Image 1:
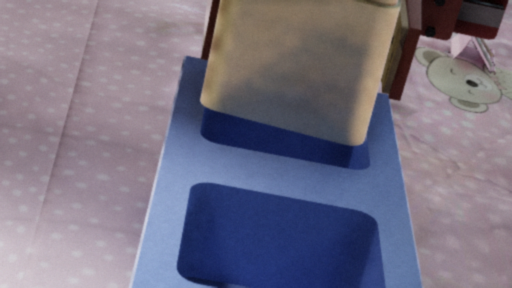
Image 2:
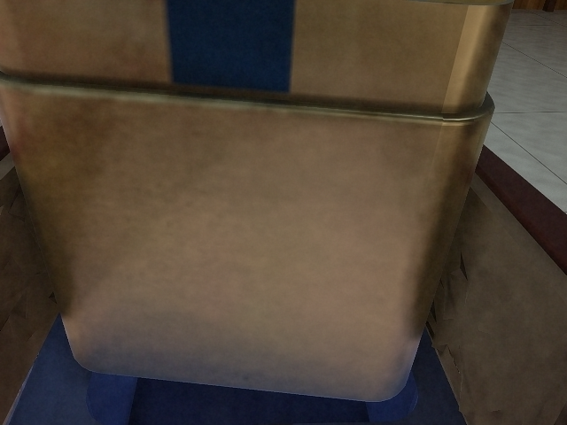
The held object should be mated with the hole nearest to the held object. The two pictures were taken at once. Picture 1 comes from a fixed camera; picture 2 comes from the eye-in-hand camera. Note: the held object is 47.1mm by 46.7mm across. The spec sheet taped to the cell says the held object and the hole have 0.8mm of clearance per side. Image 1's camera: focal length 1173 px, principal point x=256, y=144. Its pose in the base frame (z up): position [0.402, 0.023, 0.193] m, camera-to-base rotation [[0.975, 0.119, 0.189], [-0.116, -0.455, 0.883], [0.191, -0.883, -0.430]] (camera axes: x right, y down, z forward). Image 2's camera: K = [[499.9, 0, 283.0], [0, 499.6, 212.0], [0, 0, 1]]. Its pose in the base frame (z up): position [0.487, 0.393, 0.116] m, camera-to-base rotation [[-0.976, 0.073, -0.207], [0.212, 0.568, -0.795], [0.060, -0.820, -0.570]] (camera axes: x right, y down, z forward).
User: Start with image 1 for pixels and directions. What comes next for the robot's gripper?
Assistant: Twist the held object 8° counterclockwise, as seen from its upper end. Then push it straight in.
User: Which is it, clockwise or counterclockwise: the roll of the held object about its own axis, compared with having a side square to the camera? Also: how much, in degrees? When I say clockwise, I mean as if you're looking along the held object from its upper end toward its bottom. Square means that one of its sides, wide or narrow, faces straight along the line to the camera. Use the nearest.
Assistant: clockwise, 4°
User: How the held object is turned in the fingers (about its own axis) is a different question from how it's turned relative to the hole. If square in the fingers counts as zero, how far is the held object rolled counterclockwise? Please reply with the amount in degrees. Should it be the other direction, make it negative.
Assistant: -8
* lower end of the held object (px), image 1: x=290, y=98
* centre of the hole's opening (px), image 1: x=286, y=120
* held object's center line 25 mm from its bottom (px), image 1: x=309, y=19
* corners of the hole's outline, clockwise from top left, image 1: x=210, y=73, x=362, y=103, x=371, y=173, x=198, y=140
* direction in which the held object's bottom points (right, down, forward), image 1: [-0.20, 0.89, 0.41]
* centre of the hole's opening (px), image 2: x=254, y=299
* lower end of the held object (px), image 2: x=255, y=269
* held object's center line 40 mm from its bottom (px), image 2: x=261, y=28
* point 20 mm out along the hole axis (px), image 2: x=257, y=206
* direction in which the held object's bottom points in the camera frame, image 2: [-0.05, 0.81, 0.59]
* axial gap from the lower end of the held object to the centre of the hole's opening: 7.1 mm
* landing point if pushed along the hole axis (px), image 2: x=254, y=299
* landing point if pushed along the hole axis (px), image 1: x=286, y=120
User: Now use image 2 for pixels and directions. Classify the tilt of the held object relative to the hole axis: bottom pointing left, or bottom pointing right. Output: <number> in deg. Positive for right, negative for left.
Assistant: 1
